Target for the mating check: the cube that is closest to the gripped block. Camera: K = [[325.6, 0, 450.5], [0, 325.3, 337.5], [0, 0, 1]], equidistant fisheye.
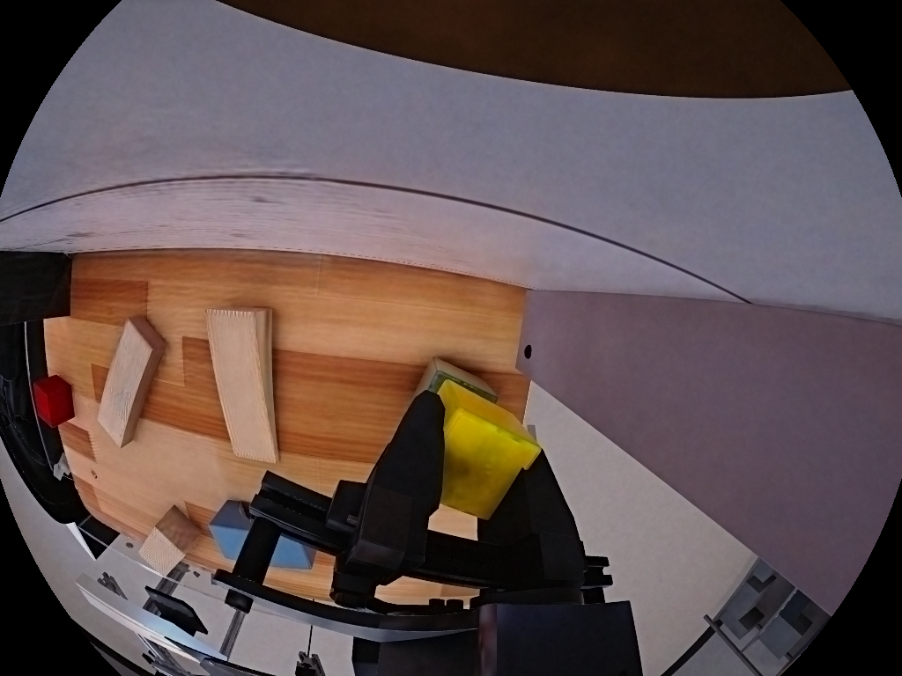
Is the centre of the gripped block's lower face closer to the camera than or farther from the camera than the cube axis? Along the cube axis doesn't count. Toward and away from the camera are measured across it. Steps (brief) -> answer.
Leading end at (459, 429), cube at (454, 414)
Gap along the axis ≈ 24.1 mm
Pushed straight on, it lands at (450, 406)
Its miss has a component of 8.4 px closer to the camera
Scale that way ≈ 2.15 px/mm
Offset = 8.4 / 2.15 = 3.9 mm
Final answer: Closer

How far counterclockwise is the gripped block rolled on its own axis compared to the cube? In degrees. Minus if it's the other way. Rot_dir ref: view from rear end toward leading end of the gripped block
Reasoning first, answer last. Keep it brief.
Across its leading end, its midline runs from (439, 461) to (481, 396)
Matched to the cube, that would run from (441, 462) to (478, 394)
So it's rolled about 4° clockwise
Final answer: -4

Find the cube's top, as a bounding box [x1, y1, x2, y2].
[407, 369, 500, 453]

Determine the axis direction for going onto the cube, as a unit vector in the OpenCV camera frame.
[-0.13, -0.15, 0.98]

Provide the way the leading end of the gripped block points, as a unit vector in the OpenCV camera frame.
[-0.13, -0.15, 0.98]
